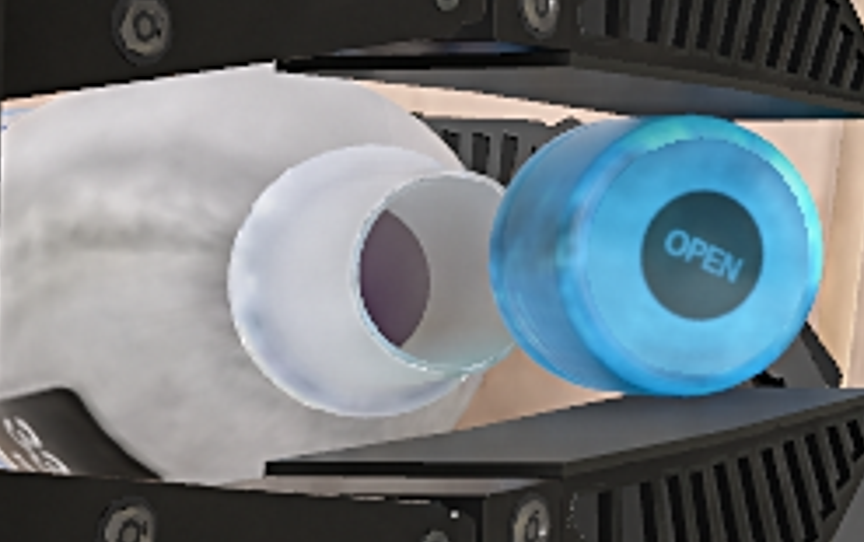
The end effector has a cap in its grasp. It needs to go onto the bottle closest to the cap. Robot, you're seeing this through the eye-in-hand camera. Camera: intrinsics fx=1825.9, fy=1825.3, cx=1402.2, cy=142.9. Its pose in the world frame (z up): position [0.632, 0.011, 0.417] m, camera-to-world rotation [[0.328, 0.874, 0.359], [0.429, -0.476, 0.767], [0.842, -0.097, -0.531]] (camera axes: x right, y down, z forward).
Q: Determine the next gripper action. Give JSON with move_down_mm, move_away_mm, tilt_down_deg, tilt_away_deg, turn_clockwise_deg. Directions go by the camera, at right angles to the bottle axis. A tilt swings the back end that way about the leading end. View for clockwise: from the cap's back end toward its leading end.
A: {"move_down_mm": -0.1, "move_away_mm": -5.1, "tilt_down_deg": -3, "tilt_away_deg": 9, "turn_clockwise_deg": 0}
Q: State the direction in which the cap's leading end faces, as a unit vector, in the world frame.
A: [0.02, 0.16, -0.99]
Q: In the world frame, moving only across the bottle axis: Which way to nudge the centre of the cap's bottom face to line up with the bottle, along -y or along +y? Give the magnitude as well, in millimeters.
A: 4.5 mm -y
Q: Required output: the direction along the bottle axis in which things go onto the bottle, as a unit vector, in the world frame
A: [0.00, 0.00, -1.00]
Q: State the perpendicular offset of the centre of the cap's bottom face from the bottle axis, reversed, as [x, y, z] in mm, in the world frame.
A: [-2.3, -4.5, 0.0]
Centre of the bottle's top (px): (450,272)
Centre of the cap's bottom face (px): (627,254)
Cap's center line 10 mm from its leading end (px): (671,254)
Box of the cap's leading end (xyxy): [486, 118, 753, 391]
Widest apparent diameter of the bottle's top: 212 px
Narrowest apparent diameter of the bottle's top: 204 px
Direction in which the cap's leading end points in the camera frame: [-0.76, 0.03, 0.65]
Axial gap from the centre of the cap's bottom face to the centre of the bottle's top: 26.6 mm
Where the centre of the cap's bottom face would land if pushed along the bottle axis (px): (491,268)
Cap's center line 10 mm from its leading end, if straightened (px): (683,248)
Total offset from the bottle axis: 5.1 mm
